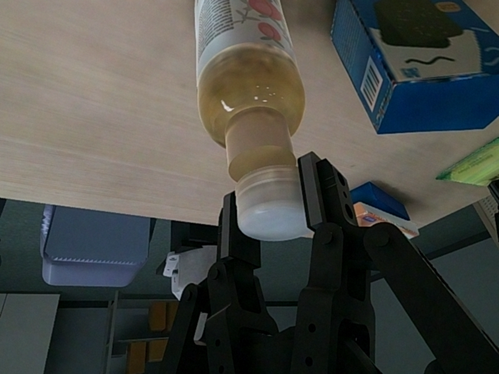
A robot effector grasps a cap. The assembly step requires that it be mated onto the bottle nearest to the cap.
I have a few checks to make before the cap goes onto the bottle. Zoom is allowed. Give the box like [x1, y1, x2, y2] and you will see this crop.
[190, 90, 350, 250]
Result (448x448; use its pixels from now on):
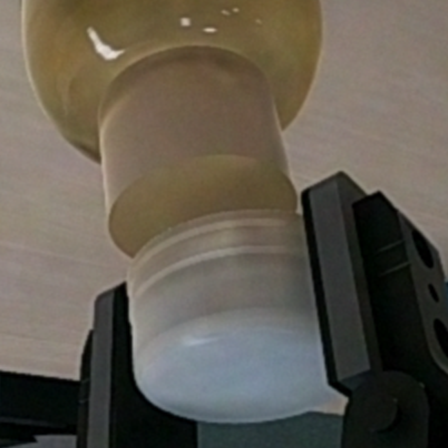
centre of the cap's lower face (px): (240, 275)
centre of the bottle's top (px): (203, 217)
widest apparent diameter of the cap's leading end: 230 px
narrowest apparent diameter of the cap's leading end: 119 px
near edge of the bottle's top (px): (190, 157)
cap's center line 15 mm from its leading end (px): (248, 350)
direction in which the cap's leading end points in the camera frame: [-0.05, -0.85, 0.53]
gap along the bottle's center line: 11.5 mm
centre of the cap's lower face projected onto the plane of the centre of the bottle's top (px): (230, 223)
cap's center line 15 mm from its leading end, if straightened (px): (254, 349)

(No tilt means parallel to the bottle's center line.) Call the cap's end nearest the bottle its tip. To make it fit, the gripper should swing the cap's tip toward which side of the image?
Left

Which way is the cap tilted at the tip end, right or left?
Right

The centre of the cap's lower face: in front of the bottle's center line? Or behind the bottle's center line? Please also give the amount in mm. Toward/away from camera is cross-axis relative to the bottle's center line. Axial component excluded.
3.6 mm behind

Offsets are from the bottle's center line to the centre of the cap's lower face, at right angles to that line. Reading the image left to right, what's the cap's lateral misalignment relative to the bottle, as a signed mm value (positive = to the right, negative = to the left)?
+4.8 mm

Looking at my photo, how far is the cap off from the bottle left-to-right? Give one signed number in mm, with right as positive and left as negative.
+4.8 mm
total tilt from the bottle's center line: 3.9°
